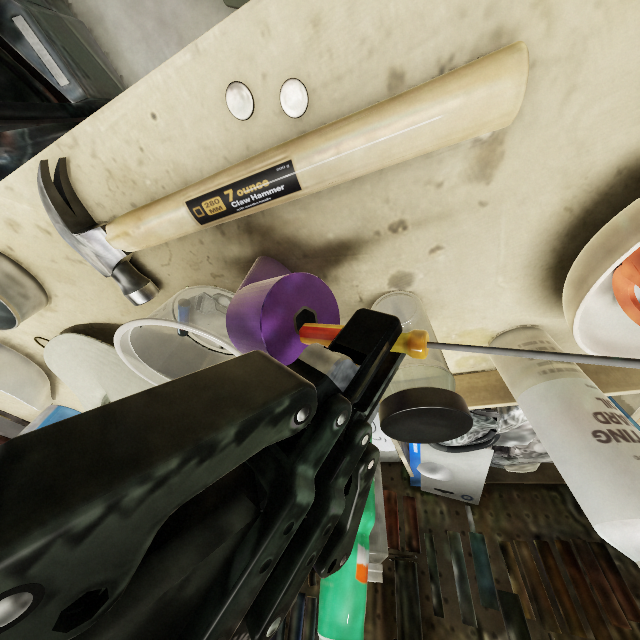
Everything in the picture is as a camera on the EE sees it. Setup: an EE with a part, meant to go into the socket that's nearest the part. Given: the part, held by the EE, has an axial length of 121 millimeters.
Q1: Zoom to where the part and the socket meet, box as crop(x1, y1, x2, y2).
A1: crop(280, 280, 380, 380)
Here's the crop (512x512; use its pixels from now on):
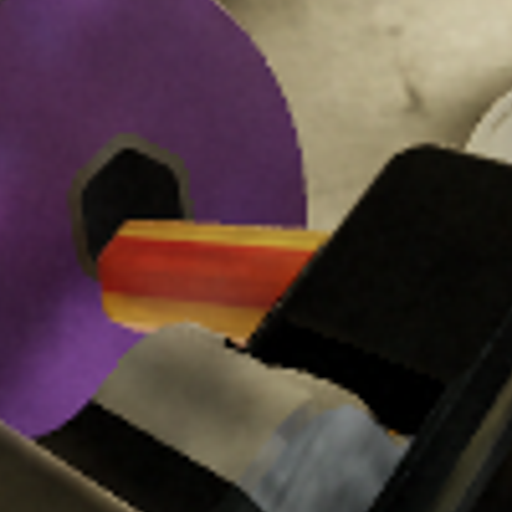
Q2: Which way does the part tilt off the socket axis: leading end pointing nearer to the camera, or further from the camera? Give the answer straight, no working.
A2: nearer
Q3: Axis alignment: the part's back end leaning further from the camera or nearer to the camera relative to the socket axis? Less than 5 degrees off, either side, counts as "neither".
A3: further
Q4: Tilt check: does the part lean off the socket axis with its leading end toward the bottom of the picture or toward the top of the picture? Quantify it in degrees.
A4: 0 degrees
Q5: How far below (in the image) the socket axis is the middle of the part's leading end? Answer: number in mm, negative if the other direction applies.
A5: 6.5
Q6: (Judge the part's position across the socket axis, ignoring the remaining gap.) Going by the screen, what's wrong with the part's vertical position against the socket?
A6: It's low
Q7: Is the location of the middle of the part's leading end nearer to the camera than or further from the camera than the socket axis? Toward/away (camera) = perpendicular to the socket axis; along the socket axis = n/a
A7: nearer
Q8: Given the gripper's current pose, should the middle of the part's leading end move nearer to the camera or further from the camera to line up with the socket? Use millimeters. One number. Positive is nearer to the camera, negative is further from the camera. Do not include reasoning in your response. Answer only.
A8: -1.8
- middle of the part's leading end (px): (127, 275)
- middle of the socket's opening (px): (134, 214)
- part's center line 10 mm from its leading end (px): (204, 282)
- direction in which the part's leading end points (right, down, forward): [-0.81, -0.04, 0.58]
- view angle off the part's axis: 51 degrees
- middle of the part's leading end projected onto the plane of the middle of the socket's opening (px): (117, 274)
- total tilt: 14 degrees
